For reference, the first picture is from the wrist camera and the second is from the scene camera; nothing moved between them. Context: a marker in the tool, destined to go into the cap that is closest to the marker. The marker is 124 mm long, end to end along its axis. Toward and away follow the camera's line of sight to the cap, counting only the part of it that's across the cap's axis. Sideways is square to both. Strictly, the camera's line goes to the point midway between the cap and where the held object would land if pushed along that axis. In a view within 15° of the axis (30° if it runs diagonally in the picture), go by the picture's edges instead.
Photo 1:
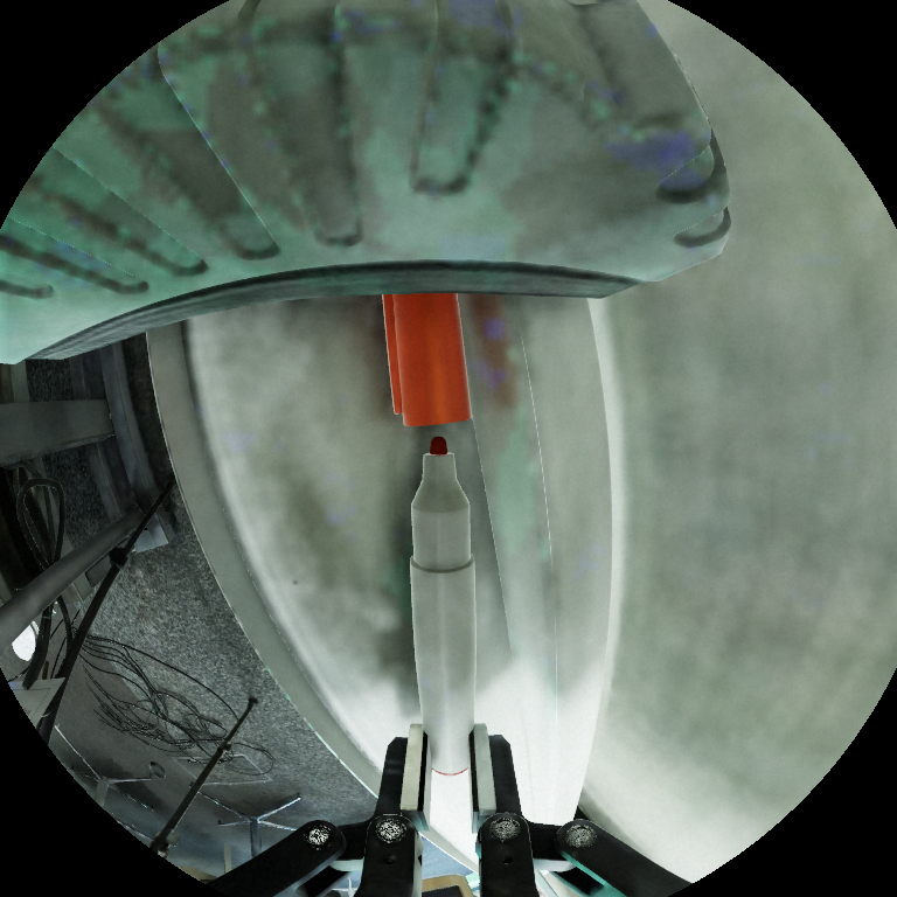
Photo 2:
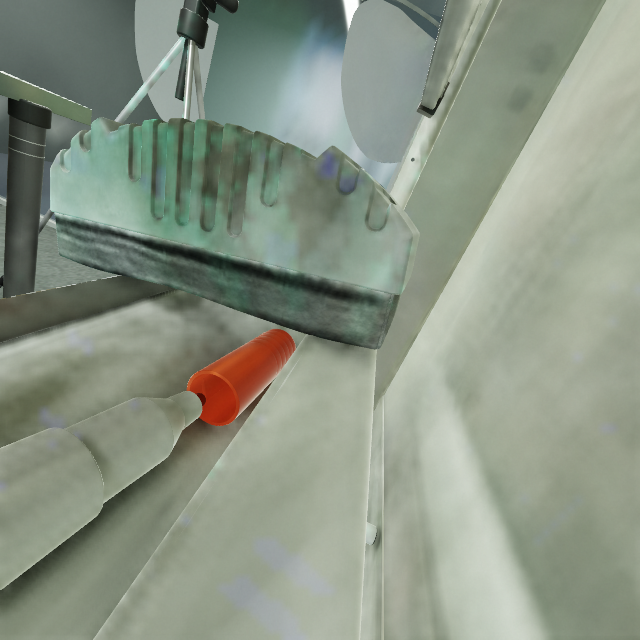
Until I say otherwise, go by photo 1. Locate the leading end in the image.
(438, 436)
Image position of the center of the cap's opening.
(437, 421)
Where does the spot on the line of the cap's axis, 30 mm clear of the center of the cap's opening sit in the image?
(450, 539)
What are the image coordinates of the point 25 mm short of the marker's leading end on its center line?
(441, 539)
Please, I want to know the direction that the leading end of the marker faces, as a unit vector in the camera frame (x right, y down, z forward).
[-0.02, -0.99, -0.11]
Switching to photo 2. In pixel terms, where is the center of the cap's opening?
(212, 398)
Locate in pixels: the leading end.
(202, 397)
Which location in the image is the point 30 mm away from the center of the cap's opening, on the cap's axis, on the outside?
(104, 482)
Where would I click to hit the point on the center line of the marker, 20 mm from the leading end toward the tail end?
(128, 440)
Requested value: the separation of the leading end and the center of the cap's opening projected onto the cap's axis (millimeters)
3.3
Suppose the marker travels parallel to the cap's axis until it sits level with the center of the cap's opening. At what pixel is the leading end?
(211, 391)
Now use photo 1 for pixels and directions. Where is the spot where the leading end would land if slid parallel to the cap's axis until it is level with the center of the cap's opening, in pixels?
(436, 422)
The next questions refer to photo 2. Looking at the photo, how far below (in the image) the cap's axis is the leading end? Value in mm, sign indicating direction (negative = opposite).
-1.6
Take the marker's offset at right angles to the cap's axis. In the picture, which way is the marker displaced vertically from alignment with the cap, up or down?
Up
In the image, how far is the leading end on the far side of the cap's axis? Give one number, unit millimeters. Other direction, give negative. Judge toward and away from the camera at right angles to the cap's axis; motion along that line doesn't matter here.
-1.2
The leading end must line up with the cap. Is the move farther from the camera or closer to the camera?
Farther
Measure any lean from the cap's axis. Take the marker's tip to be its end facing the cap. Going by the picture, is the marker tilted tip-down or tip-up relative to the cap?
tip-down
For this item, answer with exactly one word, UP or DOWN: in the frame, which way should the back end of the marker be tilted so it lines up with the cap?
DOWN
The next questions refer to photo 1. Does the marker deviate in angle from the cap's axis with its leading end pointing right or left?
Right
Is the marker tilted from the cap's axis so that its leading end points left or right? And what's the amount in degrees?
5° right
